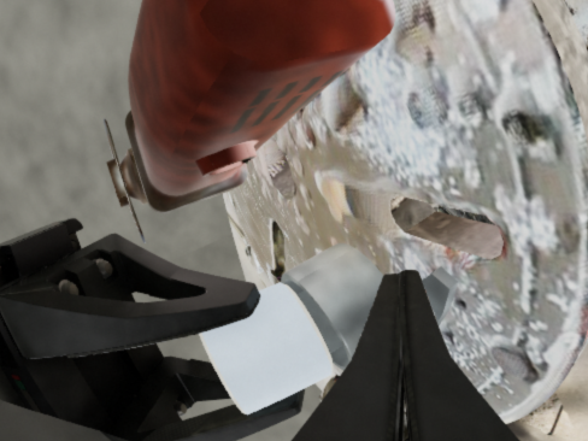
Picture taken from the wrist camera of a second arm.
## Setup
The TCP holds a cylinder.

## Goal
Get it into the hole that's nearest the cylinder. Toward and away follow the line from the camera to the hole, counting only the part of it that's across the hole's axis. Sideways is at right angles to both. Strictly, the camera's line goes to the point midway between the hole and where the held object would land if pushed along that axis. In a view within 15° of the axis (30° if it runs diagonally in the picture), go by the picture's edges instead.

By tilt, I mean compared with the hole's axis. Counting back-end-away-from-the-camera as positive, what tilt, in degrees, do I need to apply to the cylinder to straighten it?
-2 degrees
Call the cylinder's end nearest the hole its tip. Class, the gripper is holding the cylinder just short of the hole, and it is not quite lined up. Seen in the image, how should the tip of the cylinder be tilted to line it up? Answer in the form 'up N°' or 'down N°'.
up 6°
